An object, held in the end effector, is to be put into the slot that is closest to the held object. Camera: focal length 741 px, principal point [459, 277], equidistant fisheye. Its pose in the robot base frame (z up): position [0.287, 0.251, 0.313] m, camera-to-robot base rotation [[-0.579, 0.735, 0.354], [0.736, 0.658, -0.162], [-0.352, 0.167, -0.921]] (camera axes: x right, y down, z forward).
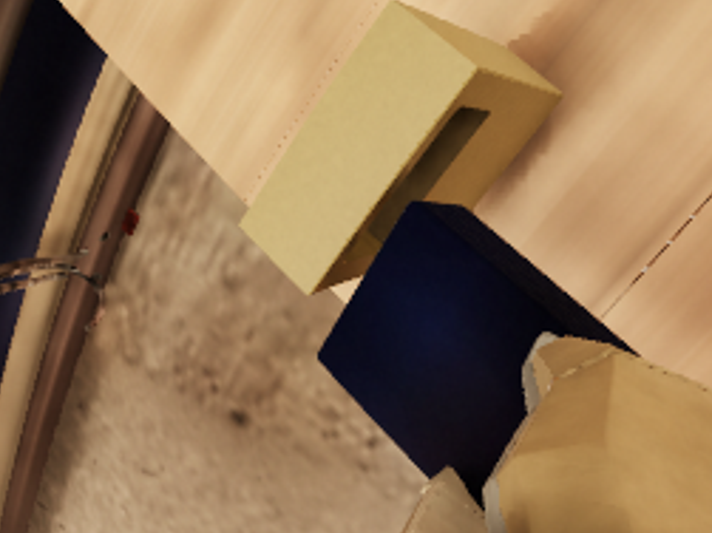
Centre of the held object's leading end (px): [385, 278]
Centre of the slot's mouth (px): [418, 185]
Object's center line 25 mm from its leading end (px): [443, 335]
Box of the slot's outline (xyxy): [341, 105, 492, 263]
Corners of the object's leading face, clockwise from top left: [407, 196], [459, 201], [367, 346], [311, 357]
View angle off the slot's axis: 74°
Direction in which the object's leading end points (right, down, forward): [-0.69, -0.62, 0.37]
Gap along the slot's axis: 13.3 mm
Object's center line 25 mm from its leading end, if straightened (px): [447, 337]
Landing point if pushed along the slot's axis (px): [353, 248]
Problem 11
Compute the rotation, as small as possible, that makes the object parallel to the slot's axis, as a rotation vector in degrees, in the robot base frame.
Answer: [-12, 0, -5]
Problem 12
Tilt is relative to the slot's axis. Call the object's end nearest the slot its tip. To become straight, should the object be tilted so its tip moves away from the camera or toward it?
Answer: It should be tilted so its tip moves toward the camera.
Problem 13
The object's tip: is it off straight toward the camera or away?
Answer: Away, by 13°.
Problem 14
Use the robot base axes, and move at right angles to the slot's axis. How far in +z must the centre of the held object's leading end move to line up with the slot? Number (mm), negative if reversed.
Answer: -13.6
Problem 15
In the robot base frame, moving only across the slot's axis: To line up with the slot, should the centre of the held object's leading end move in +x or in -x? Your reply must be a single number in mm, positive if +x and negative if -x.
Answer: -23.5
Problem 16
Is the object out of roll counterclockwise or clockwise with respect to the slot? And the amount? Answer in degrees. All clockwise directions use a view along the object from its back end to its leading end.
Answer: 1° counterclockwise
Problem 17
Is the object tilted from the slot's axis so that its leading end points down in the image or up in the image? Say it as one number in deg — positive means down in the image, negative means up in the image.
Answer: 1
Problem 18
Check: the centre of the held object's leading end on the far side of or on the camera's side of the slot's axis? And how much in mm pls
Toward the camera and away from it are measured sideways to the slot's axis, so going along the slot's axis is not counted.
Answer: Hard to tell from this view: somewhere between 6.0 mm to the camera's side and 7.0 mm to the far side. A closer look or another angle would help.
